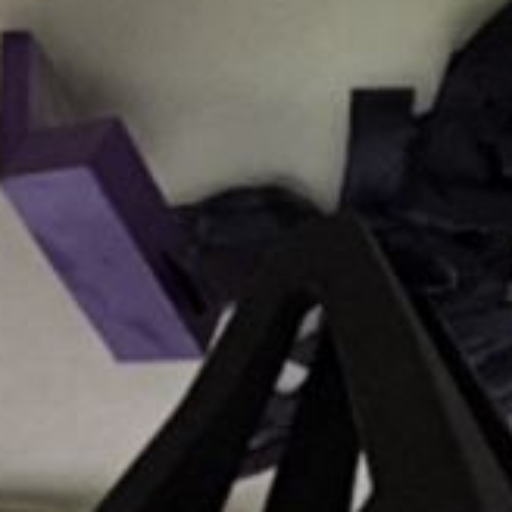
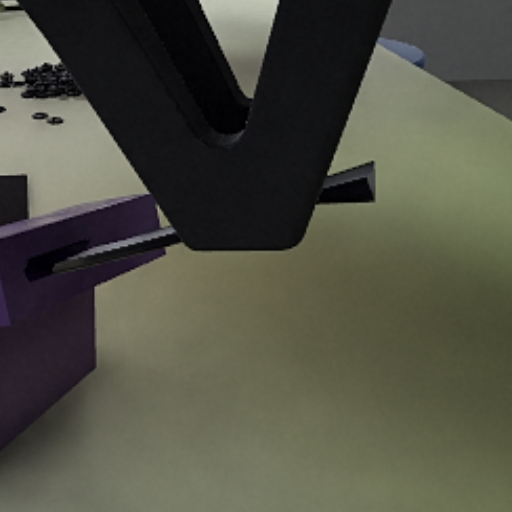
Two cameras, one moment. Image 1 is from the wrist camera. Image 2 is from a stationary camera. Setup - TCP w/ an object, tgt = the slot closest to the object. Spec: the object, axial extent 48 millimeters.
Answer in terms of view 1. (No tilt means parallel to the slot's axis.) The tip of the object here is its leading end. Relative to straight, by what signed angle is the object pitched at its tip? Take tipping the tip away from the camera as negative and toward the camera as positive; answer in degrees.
-10°
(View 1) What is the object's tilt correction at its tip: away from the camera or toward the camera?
The tip needs 10° toward the camera.
